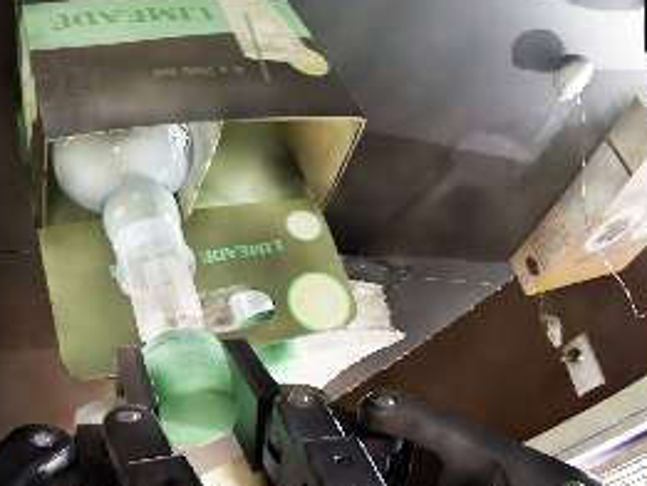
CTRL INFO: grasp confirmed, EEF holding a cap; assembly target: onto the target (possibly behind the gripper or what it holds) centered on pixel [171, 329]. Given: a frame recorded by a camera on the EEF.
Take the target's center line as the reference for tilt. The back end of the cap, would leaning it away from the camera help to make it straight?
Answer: Yes
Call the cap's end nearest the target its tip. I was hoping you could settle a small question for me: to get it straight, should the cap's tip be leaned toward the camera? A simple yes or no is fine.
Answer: Yes
